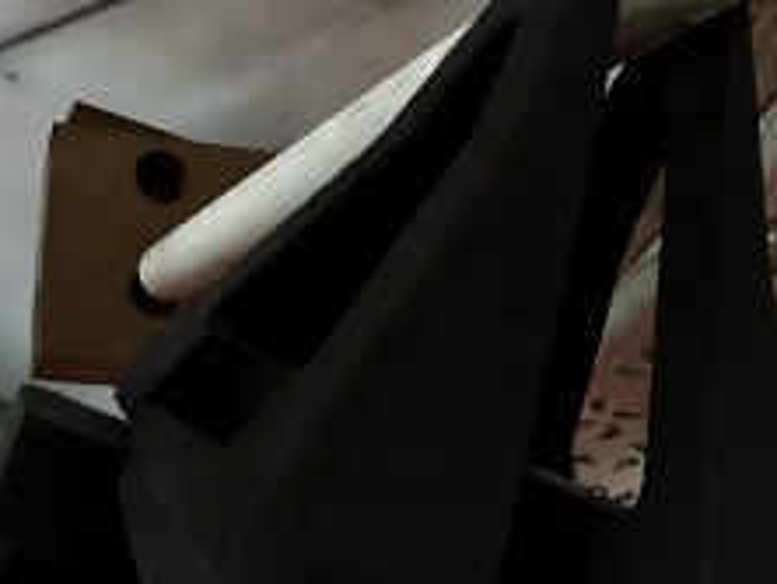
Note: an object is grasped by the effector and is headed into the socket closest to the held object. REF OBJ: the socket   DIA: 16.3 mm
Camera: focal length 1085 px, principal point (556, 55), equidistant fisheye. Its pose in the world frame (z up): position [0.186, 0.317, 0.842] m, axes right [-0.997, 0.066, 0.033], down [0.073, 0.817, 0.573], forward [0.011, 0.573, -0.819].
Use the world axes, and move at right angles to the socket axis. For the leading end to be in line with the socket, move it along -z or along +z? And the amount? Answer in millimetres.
0.0 mm

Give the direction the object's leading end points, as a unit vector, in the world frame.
[0.62, 0.66, -0.42]

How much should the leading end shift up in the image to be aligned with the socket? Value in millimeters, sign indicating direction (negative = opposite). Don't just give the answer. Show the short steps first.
Leading end at (166, 272), socket at (158, 289)
Gap along the axis ≈ 15.4 mm
Pushed straight in, it lands at (156, 288)
Its miss has a component of 0.5 px up in the image
Scale that way ≈ 3.43 px/mm
Offset = 0.5 / 3.43 = 0.1 mm
=> -0.1

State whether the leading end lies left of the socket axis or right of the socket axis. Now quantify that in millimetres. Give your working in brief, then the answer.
Leading end at (166, 272), socket at (158, 289)
Gap along the axis ≈ 15.4 mm
Pushed straight in, it lands at (156, 288)
Its miss has a component of 2.0 px left
Scale that way ≈ 3.56 px/mm
Offset = 2.0 / 3.56 = 0.6 mm
=> 0.6 mm left

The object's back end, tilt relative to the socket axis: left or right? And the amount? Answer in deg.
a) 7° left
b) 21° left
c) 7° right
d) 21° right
c

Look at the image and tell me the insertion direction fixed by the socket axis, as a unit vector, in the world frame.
[0.53, 0.77, -0.36]
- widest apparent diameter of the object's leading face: 58 px
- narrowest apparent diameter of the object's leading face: 53 px
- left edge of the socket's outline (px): (129, 282)
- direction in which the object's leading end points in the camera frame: [-0.59, 0.34, 0.73]
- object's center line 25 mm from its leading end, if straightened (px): (184, 242)
